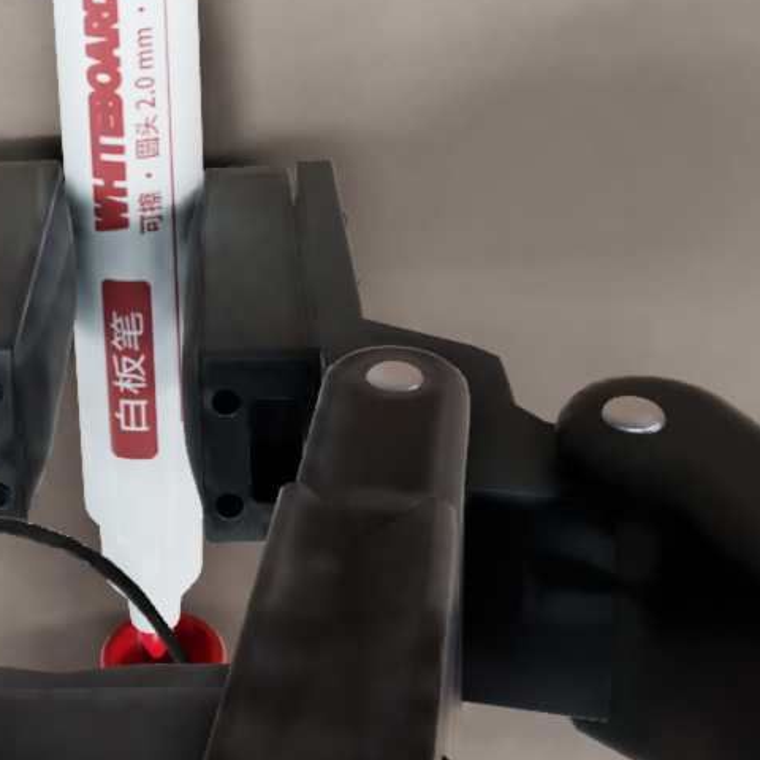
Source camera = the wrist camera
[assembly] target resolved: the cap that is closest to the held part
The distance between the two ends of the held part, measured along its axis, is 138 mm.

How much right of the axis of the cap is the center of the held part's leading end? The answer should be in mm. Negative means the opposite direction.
-0.8

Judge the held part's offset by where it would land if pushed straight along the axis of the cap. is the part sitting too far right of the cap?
no

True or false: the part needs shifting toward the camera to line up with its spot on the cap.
False

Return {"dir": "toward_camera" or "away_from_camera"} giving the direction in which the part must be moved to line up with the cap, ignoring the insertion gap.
{"dir": "away_from_camera"}

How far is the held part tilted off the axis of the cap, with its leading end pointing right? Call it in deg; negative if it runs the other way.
1

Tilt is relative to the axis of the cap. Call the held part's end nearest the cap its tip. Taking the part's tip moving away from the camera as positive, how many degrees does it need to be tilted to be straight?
-2°

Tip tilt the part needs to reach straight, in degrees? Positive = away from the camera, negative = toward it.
-2°

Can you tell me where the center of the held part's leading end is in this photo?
(157, 653)

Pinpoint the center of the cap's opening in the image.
(163, 651)

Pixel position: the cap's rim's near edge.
(164, 689)

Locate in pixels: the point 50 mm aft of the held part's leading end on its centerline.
(141, 319)

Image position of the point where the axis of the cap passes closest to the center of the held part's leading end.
(162, 643)

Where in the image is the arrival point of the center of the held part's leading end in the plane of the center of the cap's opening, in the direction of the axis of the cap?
(157, 662)

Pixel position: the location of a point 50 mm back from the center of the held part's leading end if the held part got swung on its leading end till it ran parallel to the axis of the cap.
(144, 313)
